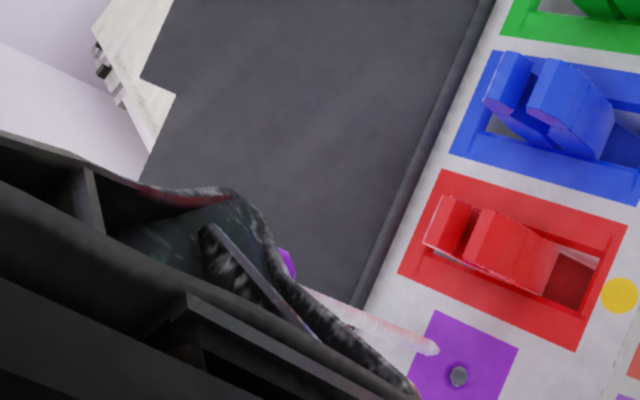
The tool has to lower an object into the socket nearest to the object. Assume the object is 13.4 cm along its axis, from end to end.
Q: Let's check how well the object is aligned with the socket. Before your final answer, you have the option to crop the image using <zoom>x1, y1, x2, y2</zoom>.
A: <zoom>340, 250, 490, 400</zoom>
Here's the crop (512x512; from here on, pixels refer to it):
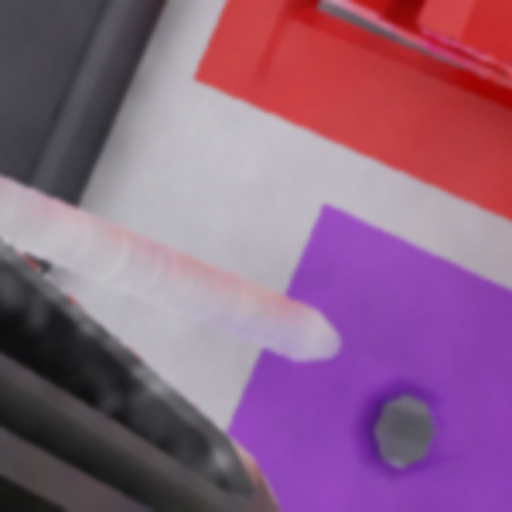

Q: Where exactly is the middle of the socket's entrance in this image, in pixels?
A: (392, 428)

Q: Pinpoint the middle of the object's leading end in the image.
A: (329, 344)

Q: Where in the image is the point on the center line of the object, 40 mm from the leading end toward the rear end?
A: (39, 225)

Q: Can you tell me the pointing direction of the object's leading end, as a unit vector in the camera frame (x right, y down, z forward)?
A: [0.70, 0.37, 0.61]

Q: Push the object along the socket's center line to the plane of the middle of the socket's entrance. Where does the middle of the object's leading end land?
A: (417, 371)

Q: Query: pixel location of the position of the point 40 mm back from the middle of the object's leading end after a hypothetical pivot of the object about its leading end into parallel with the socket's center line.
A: (82, 270)

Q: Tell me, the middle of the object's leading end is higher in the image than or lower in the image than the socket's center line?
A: Higher

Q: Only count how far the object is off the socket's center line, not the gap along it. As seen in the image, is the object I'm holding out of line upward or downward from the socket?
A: upward

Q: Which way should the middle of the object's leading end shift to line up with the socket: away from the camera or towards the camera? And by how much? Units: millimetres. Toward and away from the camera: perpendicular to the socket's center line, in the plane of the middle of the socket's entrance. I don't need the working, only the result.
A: Away, 1.2 mm

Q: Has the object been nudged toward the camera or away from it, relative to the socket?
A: Toward it

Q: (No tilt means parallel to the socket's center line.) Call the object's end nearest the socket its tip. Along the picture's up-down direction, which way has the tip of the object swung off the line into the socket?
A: Downward

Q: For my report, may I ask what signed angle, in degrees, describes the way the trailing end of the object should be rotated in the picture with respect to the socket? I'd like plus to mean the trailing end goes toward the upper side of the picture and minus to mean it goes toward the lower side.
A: -4°

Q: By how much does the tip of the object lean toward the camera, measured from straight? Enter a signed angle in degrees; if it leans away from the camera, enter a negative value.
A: 8°

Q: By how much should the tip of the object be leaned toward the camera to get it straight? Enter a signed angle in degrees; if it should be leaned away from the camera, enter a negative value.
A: -8°
